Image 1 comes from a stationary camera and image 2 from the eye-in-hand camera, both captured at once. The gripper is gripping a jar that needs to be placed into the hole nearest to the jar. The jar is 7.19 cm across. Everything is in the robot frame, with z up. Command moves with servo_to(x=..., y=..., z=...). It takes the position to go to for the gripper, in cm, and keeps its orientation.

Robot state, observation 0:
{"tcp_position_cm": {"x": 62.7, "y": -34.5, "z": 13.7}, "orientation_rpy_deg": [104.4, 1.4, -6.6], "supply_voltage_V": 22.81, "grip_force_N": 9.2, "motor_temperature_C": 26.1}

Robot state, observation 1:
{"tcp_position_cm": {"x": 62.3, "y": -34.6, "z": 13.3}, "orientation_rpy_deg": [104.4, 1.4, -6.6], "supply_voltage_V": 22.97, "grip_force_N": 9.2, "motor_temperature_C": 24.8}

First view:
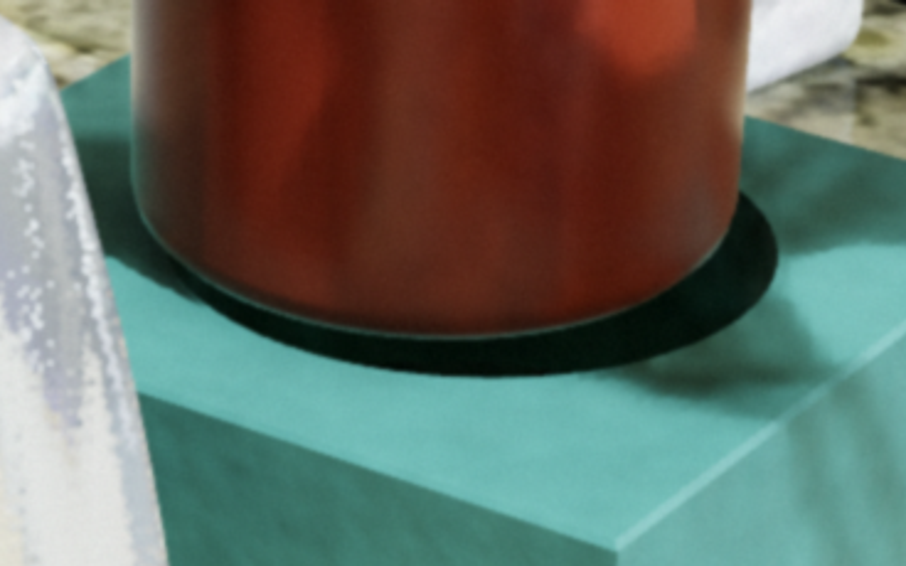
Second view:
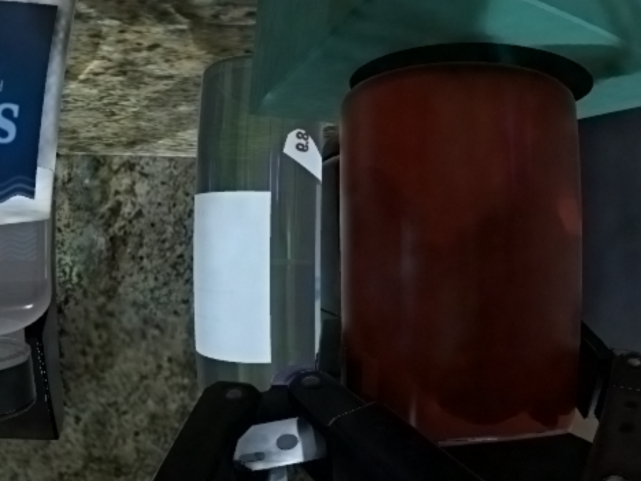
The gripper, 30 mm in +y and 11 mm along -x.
servo_to(x=61.2, y=-31.6, z=13.3)
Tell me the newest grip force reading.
9.2 N
